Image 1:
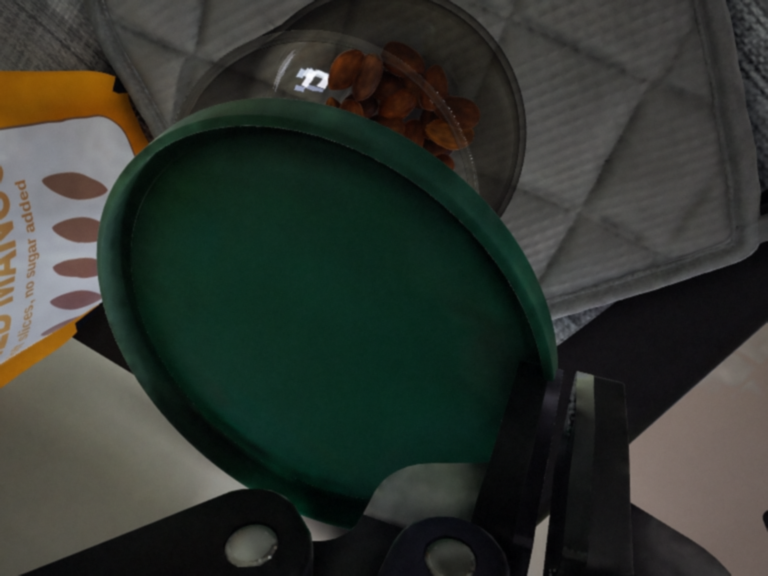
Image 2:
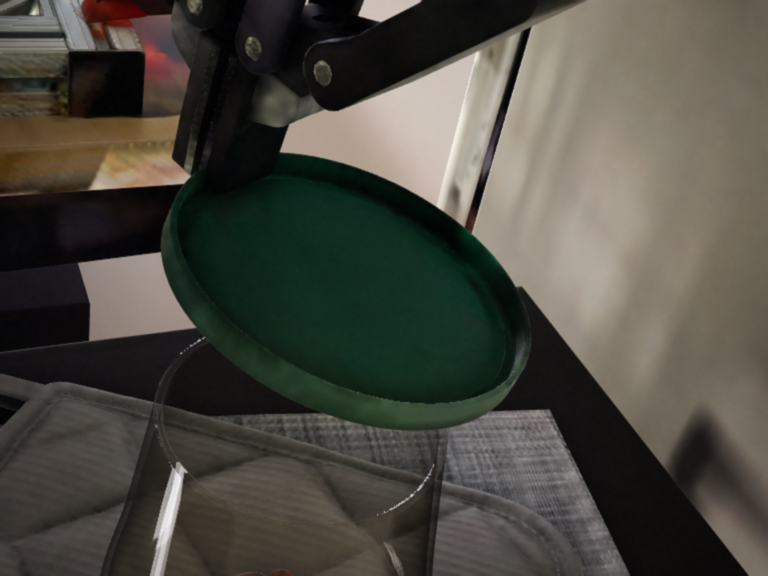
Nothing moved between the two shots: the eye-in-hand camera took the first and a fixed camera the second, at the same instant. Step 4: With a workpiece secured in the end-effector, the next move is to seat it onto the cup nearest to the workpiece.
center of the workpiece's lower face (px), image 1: (314, 342)
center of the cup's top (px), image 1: (315, 206)
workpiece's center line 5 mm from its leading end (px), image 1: (302, 358)
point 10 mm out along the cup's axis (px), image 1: (300, 221)
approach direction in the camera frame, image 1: [0.19, -0.41, 0.89]
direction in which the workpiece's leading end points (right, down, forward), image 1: [0.35, -0.52, 0.78]
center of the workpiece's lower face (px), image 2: (348, 288)
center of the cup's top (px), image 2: (303, 413)
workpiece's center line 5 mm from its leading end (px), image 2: (356, 272)
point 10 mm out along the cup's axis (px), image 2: (310, 382)
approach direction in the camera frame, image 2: [-0.19, 0.78, 0.60]
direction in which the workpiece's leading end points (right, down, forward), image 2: [-0.40, 0.74, 0.54]
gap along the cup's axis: 23.7 mm
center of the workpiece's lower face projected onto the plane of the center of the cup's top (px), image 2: (332, 361)
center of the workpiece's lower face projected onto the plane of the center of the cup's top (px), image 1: (345, 290)

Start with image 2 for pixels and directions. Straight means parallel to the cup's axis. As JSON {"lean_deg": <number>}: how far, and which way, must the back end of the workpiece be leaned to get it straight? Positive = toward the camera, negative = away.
{"lean_deg": 2}

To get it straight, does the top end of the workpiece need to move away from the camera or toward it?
Toward

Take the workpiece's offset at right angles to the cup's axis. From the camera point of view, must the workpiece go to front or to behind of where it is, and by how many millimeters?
To front, 19.9 mm

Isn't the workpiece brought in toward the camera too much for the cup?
No
